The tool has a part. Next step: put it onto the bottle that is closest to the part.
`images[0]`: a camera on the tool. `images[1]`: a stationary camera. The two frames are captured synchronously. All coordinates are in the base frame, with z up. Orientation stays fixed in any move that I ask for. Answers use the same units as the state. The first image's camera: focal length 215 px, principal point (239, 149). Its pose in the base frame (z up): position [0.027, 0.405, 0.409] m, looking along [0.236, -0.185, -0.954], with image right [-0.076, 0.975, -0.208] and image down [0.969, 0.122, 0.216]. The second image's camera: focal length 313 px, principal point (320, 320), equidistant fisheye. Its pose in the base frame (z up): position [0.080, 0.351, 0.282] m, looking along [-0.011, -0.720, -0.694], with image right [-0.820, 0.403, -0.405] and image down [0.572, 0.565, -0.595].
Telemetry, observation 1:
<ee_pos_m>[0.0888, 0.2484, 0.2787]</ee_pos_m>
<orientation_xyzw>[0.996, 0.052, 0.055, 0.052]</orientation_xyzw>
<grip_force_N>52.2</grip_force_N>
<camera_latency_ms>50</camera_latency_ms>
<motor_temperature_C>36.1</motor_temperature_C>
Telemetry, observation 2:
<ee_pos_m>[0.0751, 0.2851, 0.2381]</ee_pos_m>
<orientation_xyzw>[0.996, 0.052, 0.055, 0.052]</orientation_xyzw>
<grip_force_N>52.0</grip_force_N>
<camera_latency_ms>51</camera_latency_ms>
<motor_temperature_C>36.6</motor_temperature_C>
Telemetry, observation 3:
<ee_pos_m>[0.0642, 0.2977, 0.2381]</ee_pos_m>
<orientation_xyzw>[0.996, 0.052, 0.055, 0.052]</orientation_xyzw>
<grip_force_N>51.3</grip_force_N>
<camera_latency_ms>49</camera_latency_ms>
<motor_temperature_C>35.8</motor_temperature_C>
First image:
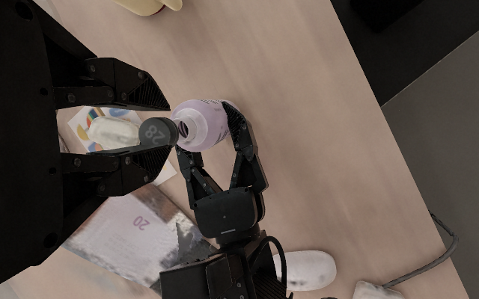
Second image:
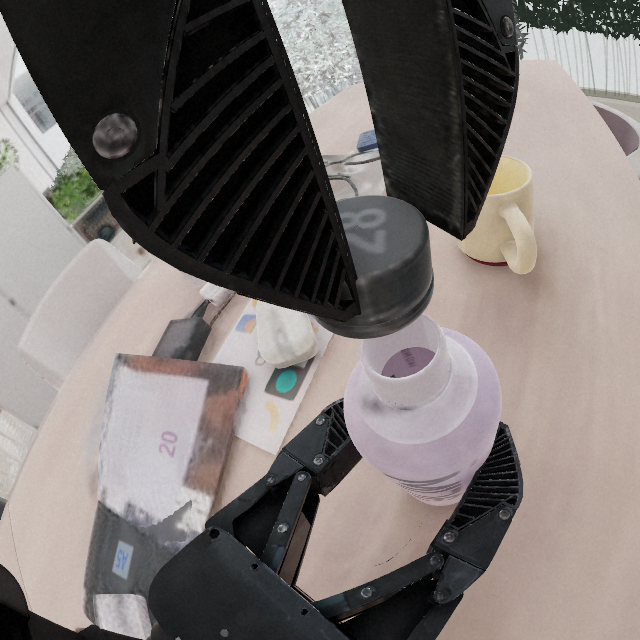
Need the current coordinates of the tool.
[0.0642, 0.2977, 0.2381]
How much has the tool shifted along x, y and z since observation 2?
[-0.0109, 0.0126, 0.0000]
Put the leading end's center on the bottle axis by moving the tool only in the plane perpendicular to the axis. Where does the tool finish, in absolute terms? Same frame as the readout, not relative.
[0.0637, 0.3021, 0.2381]
